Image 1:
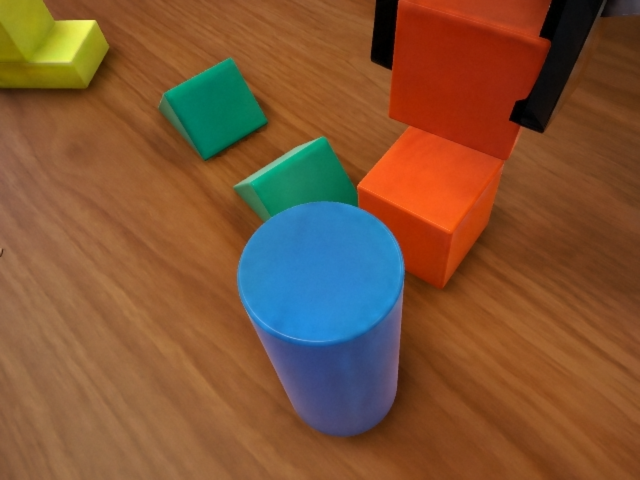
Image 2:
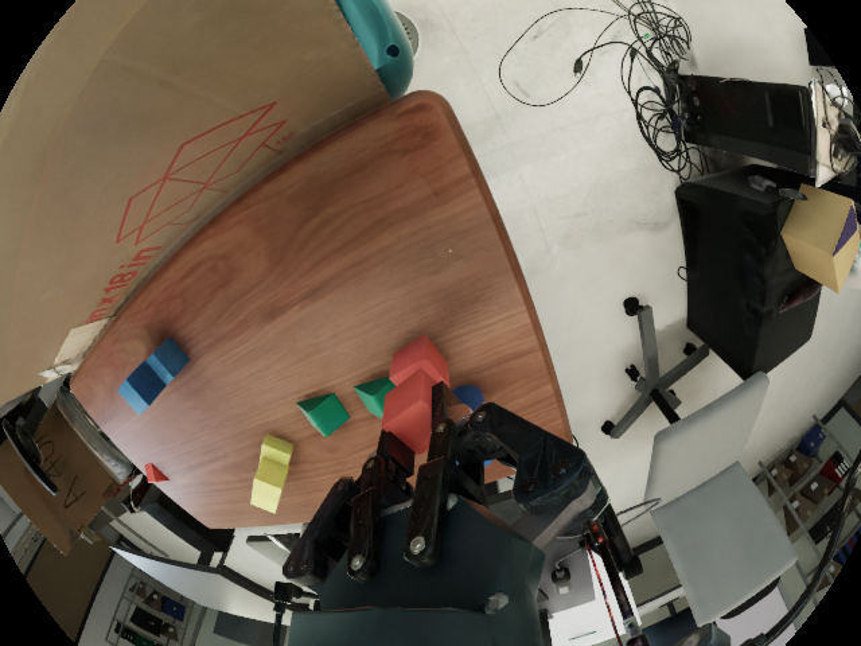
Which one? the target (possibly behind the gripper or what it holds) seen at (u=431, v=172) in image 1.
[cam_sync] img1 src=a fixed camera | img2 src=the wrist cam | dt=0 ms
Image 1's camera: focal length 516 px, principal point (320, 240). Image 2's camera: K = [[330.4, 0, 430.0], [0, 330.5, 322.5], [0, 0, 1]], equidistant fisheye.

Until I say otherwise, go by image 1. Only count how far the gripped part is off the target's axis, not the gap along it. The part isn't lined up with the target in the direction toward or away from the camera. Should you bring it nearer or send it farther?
Nearer
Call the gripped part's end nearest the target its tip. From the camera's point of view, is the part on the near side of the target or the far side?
The far side.
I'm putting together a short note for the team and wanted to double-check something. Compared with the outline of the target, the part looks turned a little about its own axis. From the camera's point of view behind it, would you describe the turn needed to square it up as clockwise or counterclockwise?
Clockwise
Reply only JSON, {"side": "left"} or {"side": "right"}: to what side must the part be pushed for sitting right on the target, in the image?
{"side": "left"}
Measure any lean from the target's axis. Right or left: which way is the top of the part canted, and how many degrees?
Right, 4 degrees
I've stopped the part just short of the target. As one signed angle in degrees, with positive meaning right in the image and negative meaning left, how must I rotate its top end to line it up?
-4°
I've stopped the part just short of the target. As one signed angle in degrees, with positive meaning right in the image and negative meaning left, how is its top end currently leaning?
4°
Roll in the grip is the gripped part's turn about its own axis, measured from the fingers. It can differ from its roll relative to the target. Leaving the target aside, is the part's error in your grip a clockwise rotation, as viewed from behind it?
No
